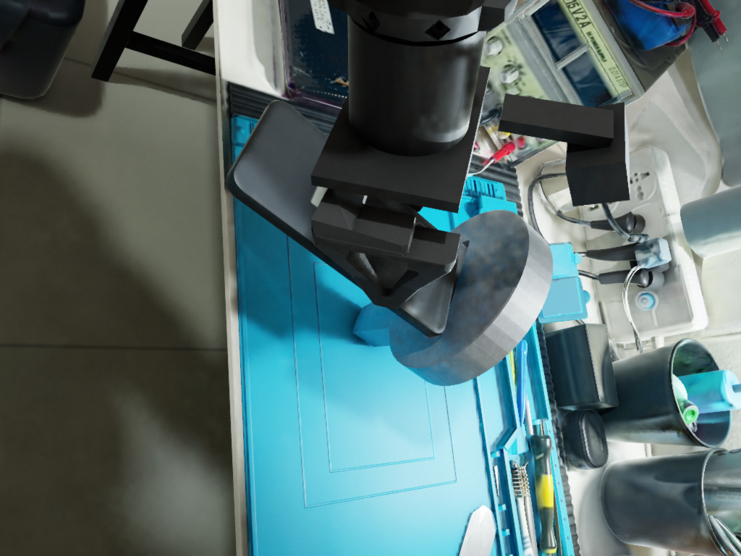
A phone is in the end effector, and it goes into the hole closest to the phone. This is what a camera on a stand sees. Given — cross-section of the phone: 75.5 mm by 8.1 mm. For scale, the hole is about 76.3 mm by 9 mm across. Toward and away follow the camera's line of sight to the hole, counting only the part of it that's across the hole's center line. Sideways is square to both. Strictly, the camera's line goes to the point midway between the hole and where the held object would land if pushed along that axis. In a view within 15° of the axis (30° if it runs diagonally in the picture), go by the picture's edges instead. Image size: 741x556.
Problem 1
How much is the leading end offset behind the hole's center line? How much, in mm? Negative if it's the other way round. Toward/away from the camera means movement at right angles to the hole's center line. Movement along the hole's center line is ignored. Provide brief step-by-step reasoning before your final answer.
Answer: Leading end at (449, 293), hole at (452, 285)
Gap along the axis ≈ 2.6 mm
Pushed straight in, it lands at (452, 295)
Its miss has a component of 6.8 px toward the viewer
Scale that way ≈ 0.77 px/mm
Offset = 6.8 / 0.77 = 8.8 mm
So: -8.8

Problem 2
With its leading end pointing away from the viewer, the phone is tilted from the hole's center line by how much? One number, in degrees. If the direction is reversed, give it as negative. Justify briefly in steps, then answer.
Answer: Leading end at (449, 293)
50 mm back along its center line: (393, 249)
If it were straight, that would be at (393, 249)
The difference has a component of 0.7 px toward the viewer
At about 0.64 px/mm, that's 0.7 / 0.64 = 1.1 mm
Its tail end leans asin(1.1 / 50) = 1° that way, so its leading end points away from the viewer
So: +1

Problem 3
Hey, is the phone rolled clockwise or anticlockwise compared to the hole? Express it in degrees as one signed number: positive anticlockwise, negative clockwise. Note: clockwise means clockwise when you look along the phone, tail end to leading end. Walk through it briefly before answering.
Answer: Across its leading end, its midline runs from (441, 336) to (457, 255)
Matched to the hole, that would run from (436, 337) to (461, 253)
So it's rolled about 7° anticlockwise
So: +7

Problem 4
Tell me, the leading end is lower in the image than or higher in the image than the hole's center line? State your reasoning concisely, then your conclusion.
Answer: Leading end at (449, 293), hole at (452, 285)
Gap along the axis ≈ 2.6 mm
Pushed straight in, it lands at (452, 295)
Its miss has a component of 8.5 px toward the bottom of the picture
Scale that way ≈ 1.54 px/mm
Offset = 8.5 / 1.54 = 5.5 mm
So: Lower
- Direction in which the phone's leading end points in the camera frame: [0.73, 0.55, 0.41]
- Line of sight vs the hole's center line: 61°
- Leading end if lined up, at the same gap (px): (449, 282)
